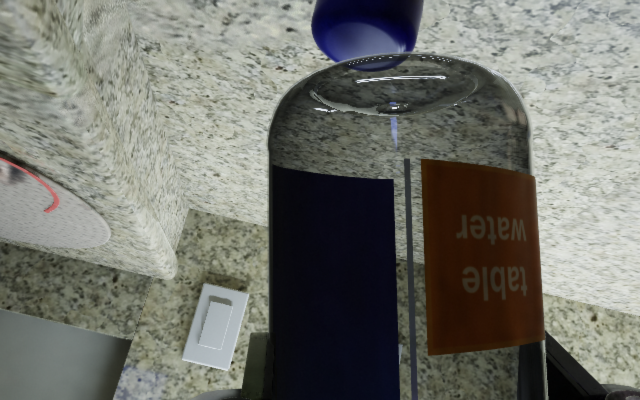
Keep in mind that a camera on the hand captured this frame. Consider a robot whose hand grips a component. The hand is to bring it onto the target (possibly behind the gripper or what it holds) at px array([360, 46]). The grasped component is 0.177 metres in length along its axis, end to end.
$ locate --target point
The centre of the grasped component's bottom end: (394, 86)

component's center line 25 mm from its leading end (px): (397, 176)
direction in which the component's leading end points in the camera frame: [-0.01, -0.99, 0.12]
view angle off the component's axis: 72 deg
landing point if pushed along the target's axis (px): (401, 50)

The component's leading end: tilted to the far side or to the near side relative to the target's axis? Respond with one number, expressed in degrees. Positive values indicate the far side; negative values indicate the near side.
-15

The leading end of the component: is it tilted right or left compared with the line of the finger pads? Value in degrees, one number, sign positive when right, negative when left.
0

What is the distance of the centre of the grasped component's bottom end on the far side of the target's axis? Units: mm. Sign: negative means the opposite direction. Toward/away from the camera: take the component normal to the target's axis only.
-2

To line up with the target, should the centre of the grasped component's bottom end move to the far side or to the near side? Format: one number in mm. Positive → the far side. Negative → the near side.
2
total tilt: 20 deg
